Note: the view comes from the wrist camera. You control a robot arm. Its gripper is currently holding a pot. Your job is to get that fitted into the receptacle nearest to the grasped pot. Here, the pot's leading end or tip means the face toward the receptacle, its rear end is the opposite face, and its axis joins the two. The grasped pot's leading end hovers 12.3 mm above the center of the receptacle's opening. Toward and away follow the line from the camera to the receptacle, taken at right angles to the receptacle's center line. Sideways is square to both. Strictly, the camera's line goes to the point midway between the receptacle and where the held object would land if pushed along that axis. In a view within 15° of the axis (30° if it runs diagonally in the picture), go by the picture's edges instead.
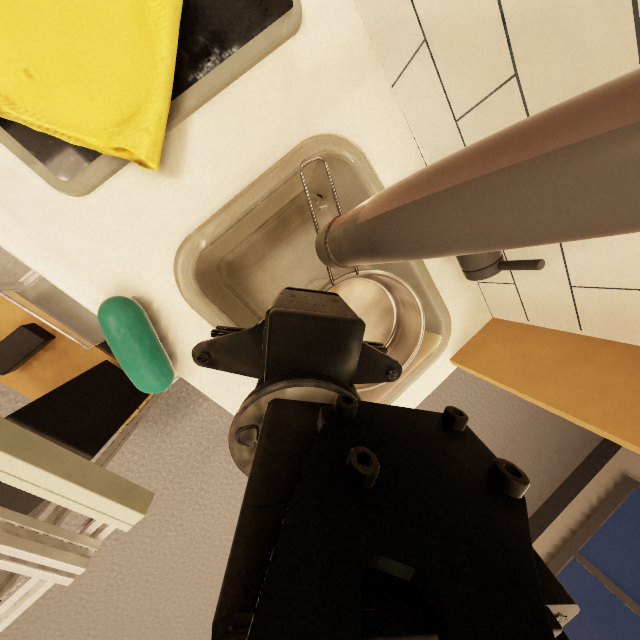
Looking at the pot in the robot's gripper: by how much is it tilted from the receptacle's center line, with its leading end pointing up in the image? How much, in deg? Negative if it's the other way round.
8
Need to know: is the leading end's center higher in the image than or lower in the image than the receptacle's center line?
lower
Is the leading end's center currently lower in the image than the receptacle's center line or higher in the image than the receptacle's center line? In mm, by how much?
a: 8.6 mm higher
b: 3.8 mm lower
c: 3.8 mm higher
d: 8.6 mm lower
d
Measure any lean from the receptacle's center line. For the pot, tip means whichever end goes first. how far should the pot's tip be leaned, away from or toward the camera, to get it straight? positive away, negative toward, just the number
-2°
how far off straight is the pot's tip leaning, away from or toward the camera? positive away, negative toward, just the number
+2°
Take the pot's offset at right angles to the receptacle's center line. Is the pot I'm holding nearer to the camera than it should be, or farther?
It's farther than it should be.
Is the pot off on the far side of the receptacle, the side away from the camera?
Yes
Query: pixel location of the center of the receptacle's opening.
x=346, y=310
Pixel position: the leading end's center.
x=351, y=323
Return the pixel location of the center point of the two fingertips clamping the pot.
x=302, y=322
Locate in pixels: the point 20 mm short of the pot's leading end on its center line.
x=360, y=332
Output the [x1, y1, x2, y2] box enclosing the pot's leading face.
[303, 274, 396, 366]
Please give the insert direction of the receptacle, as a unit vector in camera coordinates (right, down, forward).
[-0.28, -0.22, 0.94]
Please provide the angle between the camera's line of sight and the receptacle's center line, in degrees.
26
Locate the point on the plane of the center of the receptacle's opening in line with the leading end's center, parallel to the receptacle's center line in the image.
x=346, y=320
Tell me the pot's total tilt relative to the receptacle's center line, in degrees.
9
